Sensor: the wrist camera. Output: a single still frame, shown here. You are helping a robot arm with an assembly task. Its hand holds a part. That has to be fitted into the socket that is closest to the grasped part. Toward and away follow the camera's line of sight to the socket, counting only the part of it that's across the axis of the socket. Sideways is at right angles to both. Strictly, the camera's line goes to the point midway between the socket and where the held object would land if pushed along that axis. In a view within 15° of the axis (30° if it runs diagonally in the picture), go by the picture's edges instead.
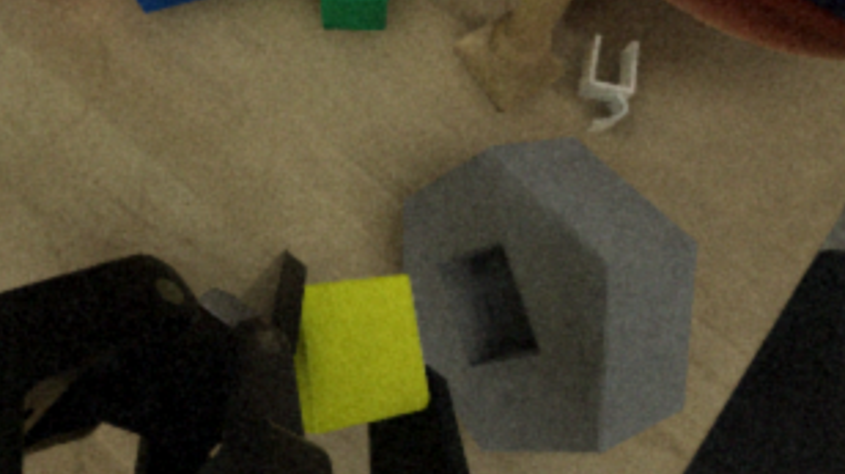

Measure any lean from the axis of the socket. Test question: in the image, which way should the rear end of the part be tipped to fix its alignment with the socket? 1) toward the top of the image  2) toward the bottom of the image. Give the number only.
2
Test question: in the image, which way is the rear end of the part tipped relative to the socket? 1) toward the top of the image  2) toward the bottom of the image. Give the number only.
1
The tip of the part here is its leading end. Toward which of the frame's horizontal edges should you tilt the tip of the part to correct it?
Toward the top edge
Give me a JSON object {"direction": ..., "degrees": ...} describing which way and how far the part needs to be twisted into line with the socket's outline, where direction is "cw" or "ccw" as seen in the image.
{"direction": "ccw", "degrees": 4.0}
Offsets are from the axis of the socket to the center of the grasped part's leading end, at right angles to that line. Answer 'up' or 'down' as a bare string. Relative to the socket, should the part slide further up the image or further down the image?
up
